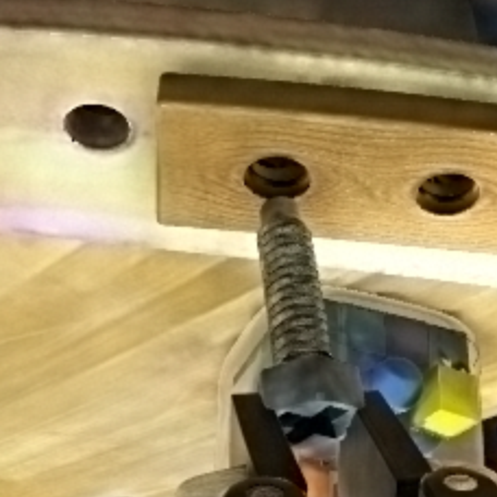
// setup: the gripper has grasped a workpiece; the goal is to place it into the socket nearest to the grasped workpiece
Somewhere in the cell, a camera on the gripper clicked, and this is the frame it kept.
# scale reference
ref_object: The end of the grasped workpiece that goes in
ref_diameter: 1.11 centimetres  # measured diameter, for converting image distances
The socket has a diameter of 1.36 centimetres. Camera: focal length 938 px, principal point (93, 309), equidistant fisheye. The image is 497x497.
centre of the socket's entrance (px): (277, 179)
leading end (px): (279, 207)
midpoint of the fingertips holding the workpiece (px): (303, 442)
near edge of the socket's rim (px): (277, 157)
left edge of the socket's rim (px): (244, 178)
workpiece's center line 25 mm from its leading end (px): (294, 306)
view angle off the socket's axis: 50 deg
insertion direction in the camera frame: [0.13, -0.85, 0.52]
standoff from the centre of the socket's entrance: 3.3 mm
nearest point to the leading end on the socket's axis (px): (277, 191)
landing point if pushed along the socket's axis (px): (279, 195)

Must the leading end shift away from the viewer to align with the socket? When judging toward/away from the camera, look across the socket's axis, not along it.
no

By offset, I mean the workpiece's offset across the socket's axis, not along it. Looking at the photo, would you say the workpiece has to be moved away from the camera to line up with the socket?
No

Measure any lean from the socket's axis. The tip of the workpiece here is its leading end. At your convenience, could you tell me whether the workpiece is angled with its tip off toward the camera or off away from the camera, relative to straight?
Away

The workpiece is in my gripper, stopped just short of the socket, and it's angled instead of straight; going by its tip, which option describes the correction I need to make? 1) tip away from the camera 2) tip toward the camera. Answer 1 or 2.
2
